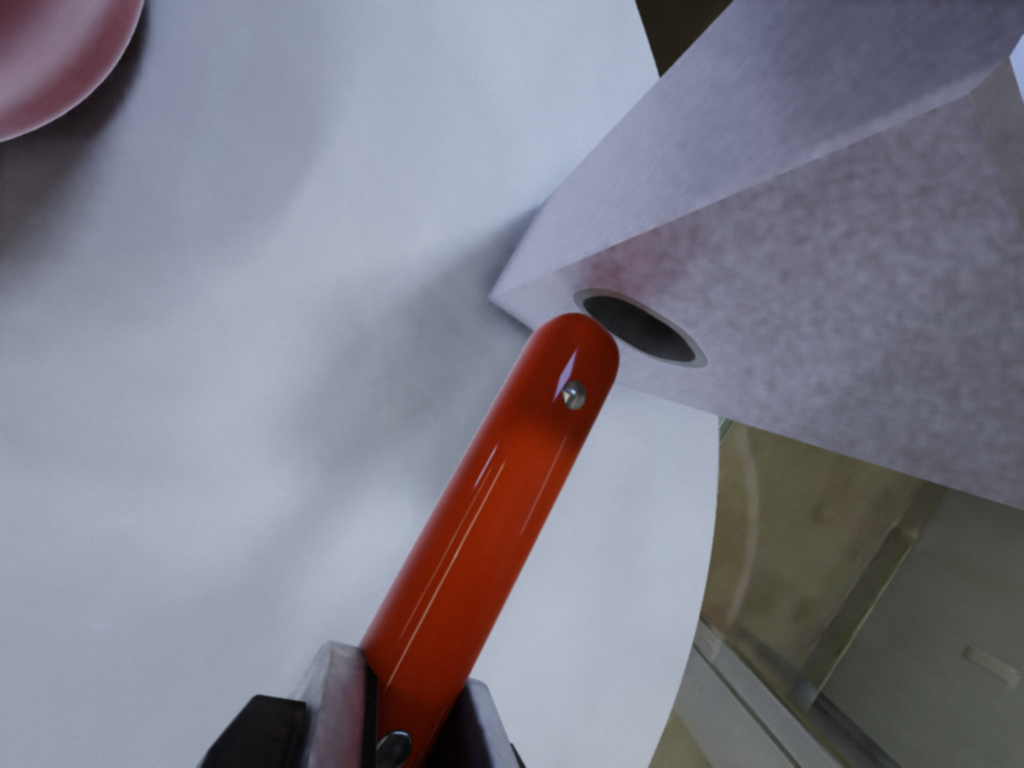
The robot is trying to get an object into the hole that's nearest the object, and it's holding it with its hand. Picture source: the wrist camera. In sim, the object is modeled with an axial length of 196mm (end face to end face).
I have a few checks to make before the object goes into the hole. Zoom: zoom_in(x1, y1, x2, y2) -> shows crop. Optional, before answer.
zoom_in(390, 170, 840, 620)
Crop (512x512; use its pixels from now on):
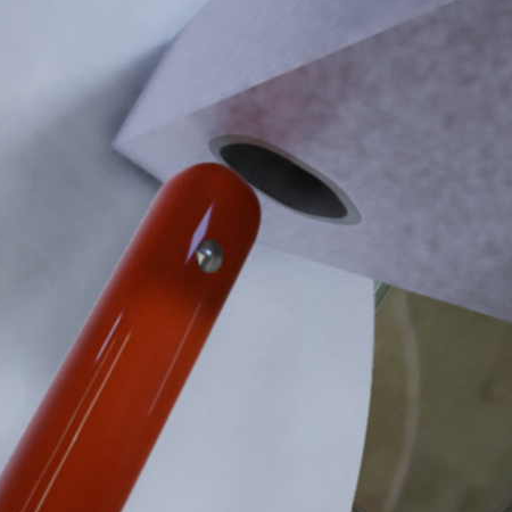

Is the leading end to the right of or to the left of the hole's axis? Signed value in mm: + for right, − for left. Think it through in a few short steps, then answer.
Leading end at (227, 176), hole at (280, 183)
Gap along the axis ≈ 3.3 mm
Pushed straight in, it lands at (237, 160)
Its miss has a component of 48.6 px left
Scale that way ≈ 5.91 px/mm
Offset = 48.6 / 5.91 = 8.2 mm
=> -8.2

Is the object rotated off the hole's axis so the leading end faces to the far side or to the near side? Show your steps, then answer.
If it were straight, the object would be seen about 74° from end-on
It's seen about 58° from end-on
Its tail end leans 74 - 58 = 16° to the near side, so its leading end points to the far side
=> Far side

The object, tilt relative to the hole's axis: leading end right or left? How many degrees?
3° left

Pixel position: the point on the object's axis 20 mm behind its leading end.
(175, 274)

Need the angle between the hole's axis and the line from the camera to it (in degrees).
72

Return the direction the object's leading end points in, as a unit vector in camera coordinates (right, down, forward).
[0.49, -0.83, 0.27]

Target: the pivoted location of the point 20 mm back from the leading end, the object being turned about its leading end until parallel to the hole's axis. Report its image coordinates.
(169, 274)
